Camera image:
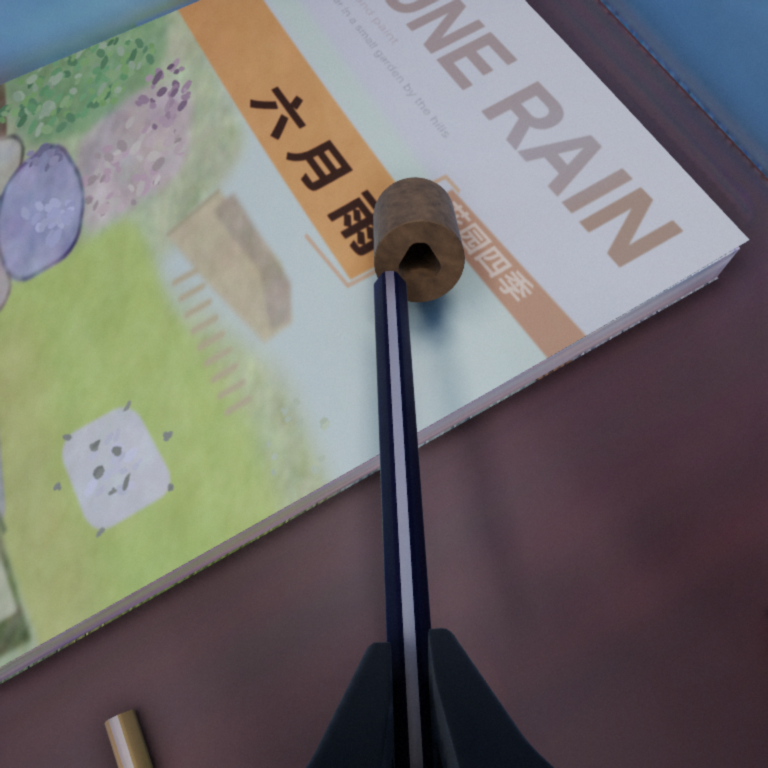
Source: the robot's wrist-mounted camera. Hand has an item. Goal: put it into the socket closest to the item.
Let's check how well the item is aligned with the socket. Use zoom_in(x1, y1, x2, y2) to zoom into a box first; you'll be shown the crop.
zoom_in(300, 210, 510, 420)
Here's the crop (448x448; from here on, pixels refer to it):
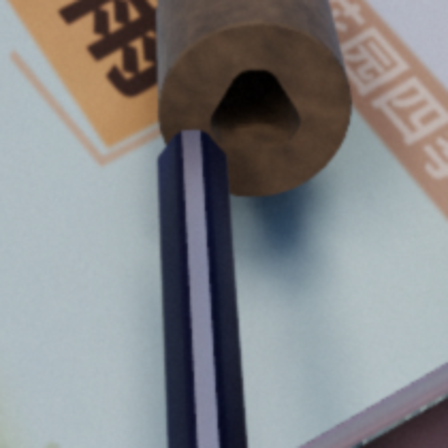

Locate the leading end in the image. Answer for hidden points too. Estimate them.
(191, 155)

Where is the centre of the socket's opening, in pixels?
(255, 113)

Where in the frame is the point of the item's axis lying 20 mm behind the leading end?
(200, 311)

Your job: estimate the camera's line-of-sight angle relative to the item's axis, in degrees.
47.3

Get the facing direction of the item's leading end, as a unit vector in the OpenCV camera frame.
[-0.04, -0.82, 0.57]

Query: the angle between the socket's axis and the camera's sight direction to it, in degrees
27.0

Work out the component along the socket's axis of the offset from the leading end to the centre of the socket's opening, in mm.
8

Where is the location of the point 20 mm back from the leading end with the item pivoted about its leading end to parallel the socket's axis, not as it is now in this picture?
(197, 259)

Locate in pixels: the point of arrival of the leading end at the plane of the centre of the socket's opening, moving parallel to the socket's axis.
(189, 117)

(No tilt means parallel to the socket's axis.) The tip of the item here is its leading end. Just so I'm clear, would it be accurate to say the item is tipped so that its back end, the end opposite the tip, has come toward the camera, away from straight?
No

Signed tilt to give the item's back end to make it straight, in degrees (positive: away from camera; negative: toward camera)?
-19.0°

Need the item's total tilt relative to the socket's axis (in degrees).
19.0
